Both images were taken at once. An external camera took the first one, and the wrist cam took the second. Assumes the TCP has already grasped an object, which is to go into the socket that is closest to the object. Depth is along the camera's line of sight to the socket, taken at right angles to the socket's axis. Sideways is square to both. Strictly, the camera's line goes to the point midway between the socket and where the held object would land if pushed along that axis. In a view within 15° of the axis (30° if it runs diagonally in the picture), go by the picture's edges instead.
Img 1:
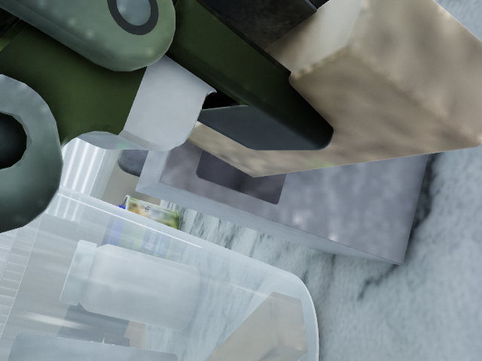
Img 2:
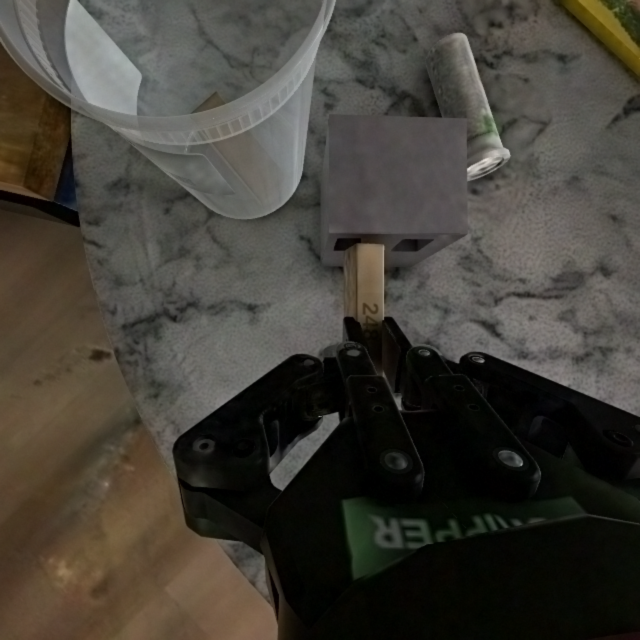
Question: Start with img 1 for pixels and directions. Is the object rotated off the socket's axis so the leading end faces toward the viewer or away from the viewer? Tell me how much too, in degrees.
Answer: toward, 3 deg

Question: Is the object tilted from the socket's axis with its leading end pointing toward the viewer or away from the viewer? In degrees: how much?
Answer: toward, 3 deg

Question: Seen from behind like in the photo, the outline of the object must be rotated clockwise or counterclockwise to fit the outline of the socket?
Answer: counterclockwise

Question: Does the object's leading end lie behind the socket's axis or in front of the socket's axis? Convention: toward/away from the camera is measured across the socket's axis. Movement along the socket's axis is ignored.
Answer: in front

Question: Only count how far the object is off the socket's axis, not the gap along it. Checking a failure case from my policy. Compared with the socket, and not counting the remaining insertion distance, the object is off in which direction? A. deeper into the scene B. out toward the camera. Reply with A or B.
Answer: B

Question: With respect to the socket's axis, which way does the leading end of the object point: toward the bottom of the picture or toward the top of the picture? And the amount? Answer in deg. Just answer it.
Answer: up, 3 deg

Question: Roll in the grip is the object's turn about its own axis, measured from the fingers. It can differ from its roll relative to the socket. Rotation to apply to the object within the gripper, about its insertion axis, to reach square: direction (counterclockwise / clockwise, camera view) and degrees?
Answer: counterclockwise, 7°

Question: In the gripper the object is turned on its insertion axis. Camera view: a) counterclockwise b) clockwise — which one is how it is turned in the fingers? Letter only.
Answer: b

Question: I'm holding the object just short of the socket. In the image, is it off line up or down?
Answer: up

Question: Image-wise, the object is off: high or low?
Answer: High
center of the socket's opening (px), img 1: (245, 165)
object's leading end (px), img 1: (228, 136)
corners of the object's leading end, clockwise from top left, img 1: (201, 92), (273, 135), (254, 178), (179, 136)
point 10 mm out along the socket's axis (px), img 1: (257, 161)
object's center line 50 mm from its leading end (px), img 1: (329, 101)
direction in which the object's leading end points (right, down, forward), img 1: [-0.40, 0.04, 0.92]
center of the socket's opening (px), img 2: (350, 245)
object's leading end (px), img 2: (362, 247)
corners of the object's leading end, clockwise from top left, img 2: (343, 250), (356, 242), (384, 243), (368, 251)
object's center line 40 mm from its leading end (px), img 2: (361, 325)
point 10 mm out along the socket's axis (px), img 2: (350, 263)
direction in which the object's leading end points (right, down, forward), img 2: [0.01, -1.00, -0.04]
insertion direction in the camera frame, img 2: [0.00, -1.00, 0.03]
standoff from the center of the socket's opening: 3 mm
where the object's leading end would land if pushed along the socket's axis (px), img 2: (362, 241)
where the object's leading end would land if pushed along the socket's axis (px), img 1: (224, 138)
